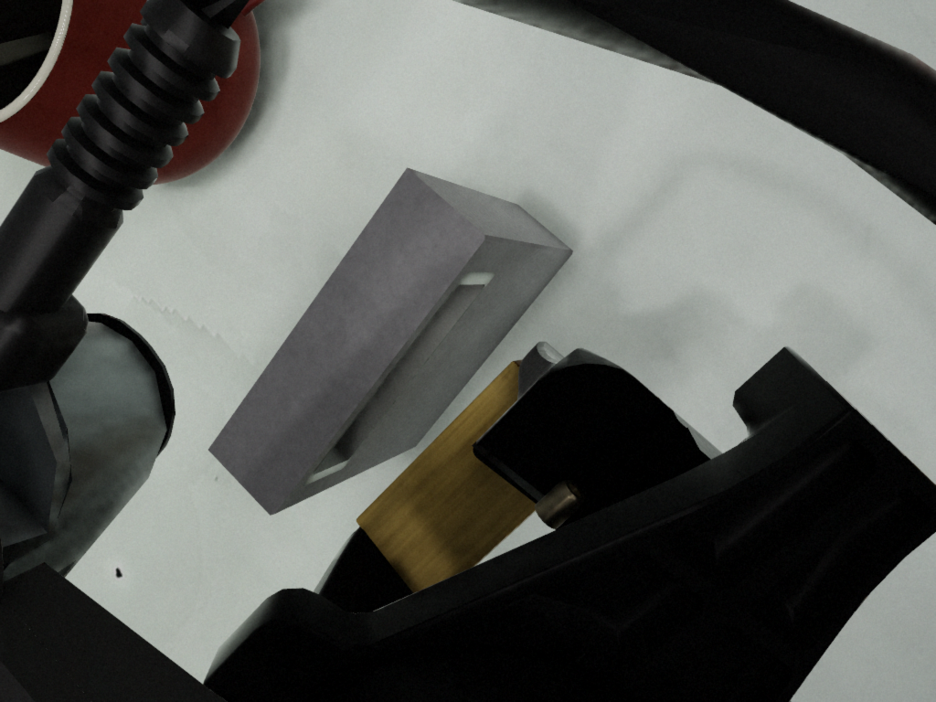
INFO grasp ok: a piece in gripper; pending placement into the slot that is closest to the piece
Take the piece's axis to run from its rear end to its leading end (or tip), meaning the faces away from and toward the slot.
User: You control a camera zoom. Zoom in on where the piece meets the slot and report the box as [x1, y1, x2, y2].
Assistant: [180, 140, 620, 580]
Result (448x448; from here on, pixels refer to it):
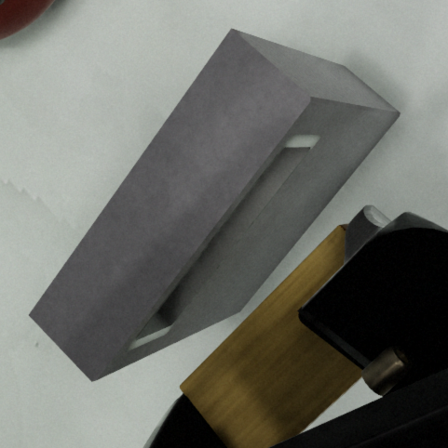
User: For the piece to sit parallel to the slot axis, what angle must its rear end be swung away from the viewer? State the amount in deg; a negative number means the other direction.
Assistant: 0
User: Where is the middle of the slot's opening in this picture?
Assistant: x=222, y=244
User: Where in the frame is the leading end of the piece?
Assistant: x=267, y=304
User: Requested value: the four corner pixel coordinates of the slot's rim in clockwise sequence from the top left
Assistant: x=284, y=147, x=311, y=147, x=171, y=325, x=134, y=341
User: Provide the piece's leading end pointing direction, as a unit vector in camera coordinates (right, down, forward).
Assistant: [-0.65, -0.72, 0.22]
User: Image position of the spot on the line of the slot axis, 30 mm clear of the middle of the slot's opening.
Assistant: x=312, y=329
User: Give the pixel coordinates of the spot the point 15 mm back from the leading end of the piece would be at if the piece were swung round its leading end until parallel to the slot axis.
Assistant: x=312, y=347
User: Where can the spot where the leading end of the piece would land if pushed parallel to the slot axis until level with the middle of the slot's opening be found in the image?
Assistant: x=214, y=253
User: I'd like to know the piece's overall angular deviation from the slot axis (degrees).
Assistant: 5
